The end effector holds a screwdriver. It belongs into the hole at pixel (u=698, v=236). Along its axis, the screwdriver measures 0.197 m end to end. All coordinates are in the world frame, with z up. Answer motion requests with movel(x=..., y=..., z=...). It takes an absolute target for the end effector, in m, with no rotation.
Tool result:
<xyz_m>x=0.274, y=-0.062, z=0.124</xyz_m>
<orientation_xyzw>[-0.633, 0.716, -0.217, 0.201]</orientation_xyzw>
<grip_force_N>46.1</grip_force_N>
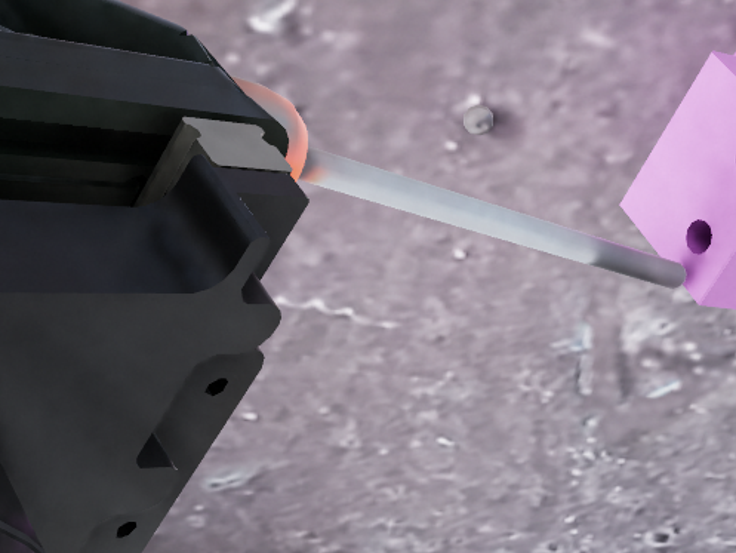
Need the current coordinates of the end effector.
x=0.274, y=-0.062, z=0.124
